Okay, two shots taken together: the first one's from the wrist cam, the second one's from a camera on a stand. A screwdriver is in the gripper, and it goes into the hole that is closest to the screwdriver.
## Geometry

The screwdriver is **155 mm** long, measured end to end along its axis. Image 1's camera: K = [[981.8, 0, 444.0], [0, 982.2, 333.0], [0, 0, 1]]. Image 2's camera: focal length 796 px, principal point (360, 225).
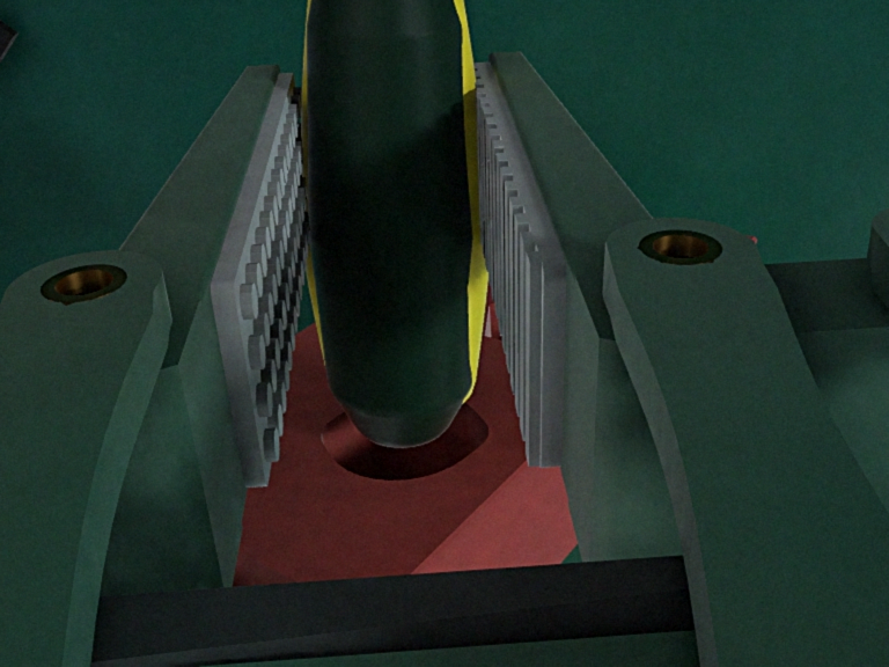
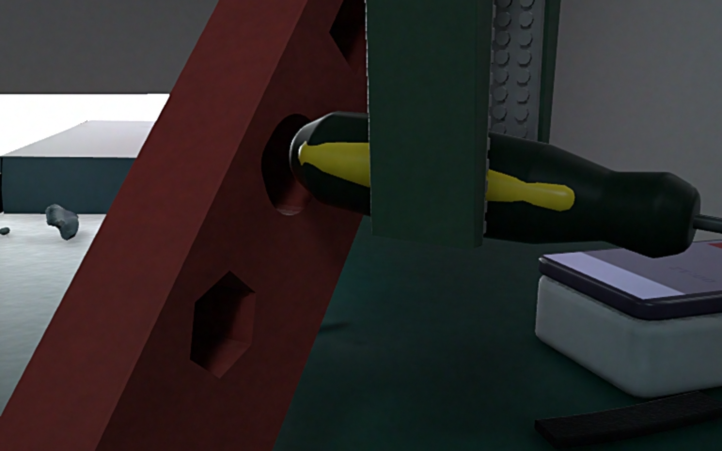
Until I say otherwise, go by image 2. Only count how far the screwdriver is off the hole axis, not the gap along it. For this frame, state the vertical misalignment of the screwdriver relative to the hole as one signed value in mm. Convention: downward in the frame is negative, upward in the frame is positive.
+3.2 mm
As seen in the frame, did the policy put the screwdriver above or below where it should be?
Above
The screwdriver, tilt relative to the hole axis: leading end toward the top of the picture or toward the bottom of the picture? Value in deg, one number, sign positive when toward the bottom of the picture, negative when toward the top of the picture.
-3.2
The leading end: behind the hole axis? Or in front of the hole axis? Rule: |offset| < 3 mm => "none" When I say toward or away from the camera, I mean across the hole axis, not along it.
none
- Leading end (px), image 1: (403, 431)
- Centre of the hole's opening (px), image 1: (404, 432)
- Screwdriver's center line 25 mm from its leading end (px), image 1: (398, 288)
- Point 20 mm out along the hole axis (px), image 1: (391, 325)
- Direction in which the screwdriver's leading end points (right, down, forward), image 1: [0.01, 0.90, 0.44]
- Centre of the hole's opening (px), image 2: (294, 164)
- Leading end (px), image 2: (302, 152)
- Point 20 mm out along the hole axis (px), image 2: (363, 172)
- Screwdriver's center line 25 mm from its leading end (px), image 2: (387, 167)
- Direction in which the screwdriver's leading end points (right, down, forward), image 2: [-0.83, -0.19, 0.53]
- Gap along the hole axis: 2.4 mm
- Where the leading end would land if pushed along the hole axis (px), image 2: (294, 152)
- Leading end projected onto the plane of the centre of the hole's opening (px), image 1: (404, 443)
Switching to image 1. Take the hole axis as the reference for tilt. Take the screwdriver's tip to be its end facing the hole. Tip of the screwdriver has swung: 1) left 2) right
1
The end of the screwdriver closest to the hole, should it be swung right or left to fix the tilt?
It should be swung right.
